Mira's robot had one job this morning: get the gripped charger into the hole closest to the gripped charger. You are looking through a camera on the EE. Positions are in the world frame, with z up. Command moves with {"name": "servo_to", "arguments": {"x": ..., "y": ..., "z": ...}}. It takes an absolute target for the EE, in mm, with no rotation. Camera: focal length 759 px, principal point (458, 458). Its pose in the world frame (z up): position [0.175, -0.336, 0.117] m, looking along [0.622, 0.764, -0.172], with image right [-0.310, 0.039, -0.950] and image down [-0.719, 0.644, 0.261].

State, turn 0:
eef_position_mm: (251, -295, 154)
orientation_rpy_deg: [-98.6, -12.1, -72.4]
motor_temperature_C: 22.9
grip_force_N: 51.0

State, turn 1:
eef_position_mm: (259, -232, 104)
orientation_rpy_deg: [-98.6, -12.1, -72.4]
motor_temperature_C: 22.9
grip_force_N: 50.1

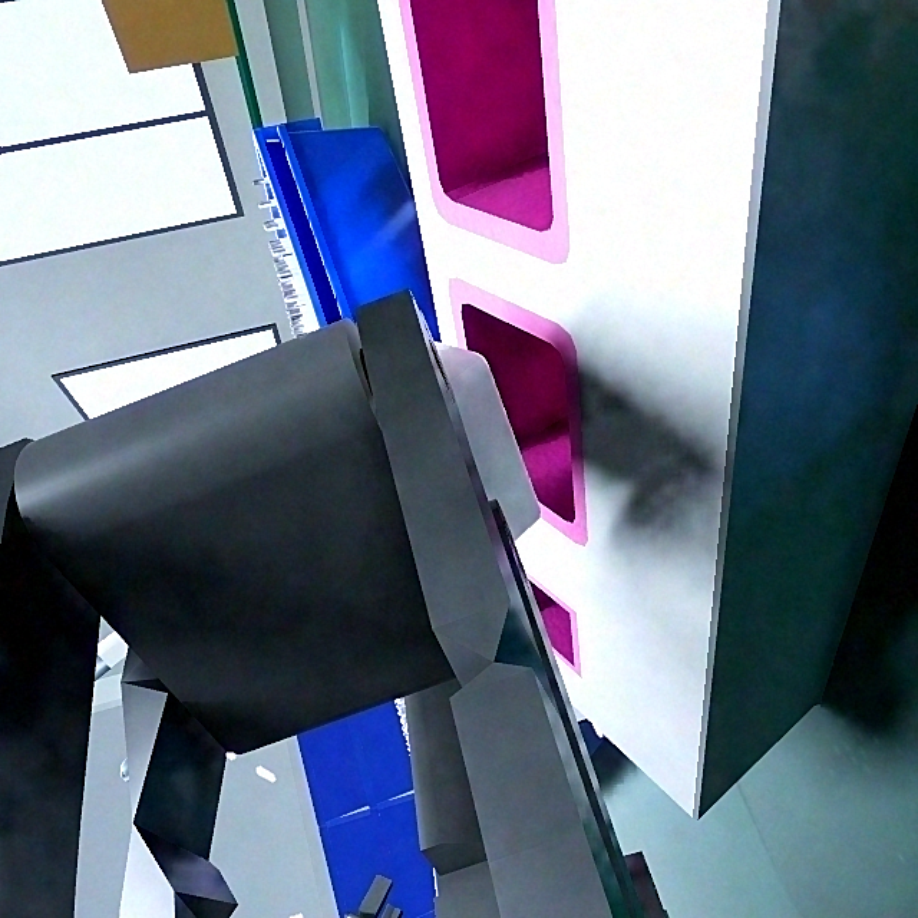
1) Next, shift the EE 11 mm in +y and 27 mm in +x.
{"name": "servo_to", "arguments": {"x": 286, "y": -221, "z": 104}}
